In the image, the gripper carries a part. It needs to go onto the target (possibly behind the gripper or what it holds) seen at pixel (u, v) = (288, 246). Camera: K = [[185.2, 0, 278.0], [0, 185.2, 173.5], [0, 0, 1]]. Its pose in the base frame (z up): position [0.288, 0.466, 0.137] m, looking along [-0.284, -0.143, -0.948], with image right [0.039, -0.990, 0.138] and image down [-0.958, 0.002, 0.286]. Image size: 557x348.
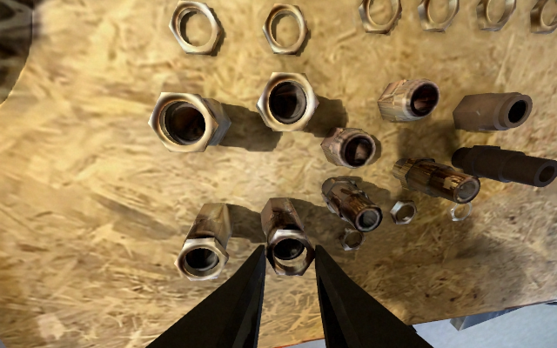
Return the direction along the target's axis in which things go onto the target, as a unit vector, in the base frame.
[0.00, 0.00, -1.00]
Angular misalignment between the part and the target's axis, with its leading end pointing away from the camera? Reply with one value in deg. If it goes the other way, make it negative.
13
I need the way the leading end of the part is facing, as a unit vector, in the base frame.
[-0.17, -0.20, -0.97]
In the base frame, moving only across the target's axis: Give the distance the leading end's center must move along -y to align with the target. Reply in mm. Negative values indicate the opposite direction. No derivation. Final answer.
0.4
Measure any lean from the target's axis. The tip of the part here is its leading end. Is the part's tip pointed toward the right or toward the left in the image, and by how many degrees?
Toward the right, 8°
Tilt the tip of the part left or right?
Left
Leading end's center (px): (290, 251)
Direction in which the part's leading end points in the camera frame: [0.06, -0.12, 0.99]
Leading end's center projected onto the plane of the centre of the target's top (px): (287, 243)
